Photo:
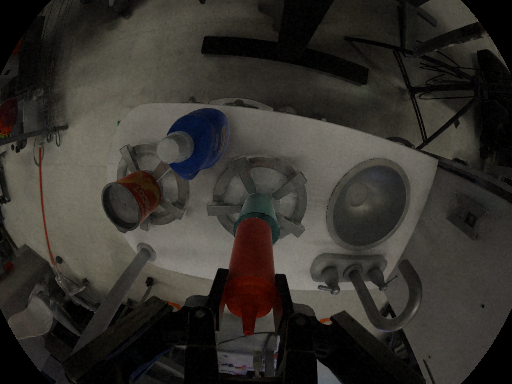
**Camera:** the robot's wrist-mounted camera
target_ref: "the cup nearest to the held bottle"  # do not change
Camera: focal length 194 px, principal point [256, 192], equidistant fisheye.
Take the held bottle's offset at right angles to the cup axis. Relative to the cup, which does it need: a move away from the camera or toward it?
away

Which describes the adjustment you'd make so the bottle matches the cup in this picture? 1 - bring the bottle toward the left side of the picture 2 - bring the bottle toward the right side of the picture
2

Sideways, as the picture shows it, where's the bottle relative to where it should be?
Too far left

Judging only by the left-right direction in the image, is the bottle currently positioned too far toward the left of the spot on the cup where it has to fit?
Yes

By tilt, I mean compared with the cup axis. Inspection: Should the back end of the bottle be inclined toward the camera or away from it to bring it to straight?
The back end should be inclined 3° away from the camera.

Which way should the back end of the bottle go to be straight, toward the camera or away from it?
Away from the camera, by 3°.
